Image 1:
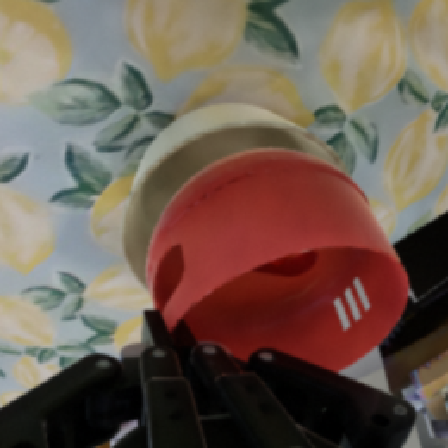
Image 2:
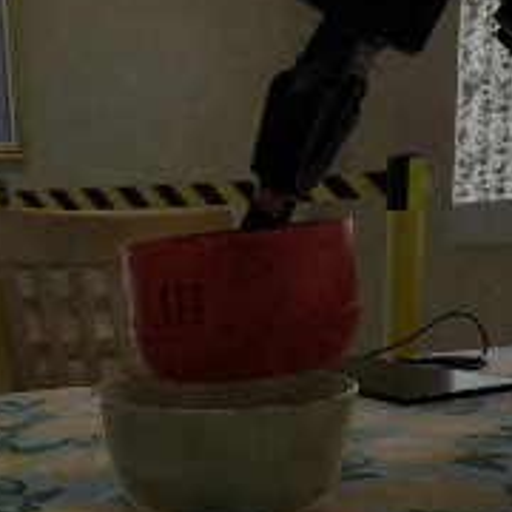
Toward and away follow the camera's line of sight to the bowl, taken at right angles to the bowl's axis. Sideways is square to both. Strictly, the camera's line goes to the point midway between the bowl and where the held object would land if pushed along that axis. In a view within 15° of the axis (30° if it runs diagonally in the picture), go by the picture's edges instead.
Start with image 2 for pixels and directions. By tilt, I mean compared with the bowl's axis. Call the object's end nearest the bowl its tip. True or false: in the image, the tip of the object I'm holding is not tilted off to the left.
True

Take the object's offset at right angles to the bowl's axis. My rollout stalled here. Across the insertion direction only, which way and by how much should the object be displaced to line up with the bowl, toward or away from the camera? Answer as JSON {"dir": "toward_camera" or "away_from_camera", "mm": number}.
{"dir": "away_from_camera", "mm": 2.2}

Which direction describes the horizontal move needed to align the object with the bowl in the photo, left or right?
Left

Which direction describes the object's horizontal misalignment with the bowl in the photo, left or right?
Right

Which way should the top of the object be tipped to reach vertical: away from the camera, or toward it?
away

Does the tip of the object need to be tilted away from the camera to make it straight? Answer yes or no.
no

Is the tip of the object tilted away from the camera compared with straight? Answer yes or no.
yes
